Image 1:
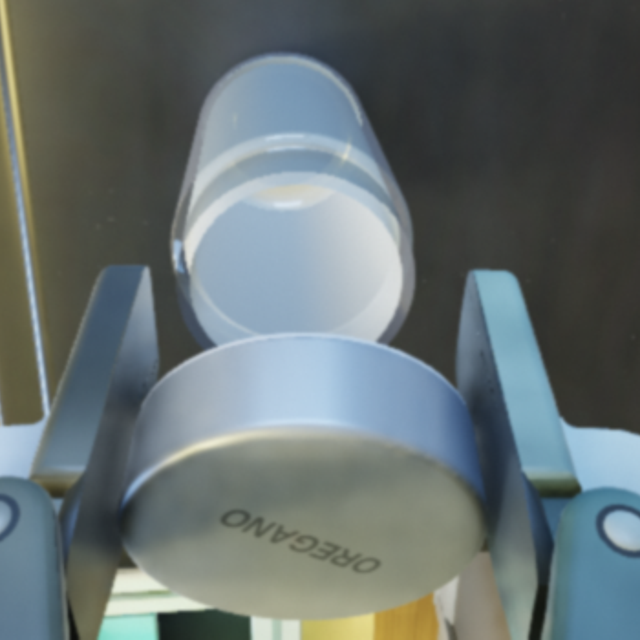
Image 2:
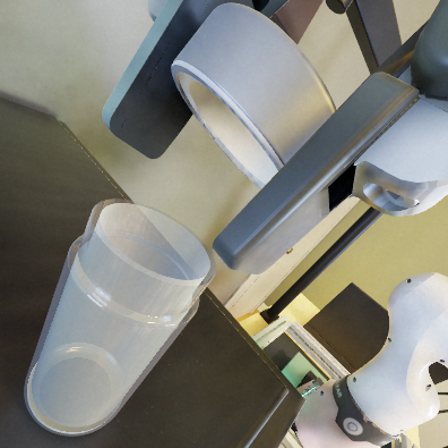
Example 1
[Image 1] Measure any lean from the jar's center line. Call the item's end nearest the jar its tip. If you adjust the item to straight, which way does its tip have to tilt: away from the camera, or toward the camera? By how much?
Away from the camera, 17.8 degrees

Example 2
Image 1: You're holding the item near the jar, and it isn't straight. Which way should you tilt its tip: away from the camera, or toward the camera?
away

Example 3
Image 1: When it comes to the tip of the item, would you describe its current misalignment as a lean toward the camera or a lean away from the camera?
Toward

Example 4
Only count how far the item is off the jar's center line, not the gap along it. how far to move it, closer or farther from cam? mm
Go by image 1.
closer, 8 mm

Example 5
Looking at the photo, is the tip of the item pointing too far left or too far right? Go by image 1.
It's pointing too far right.
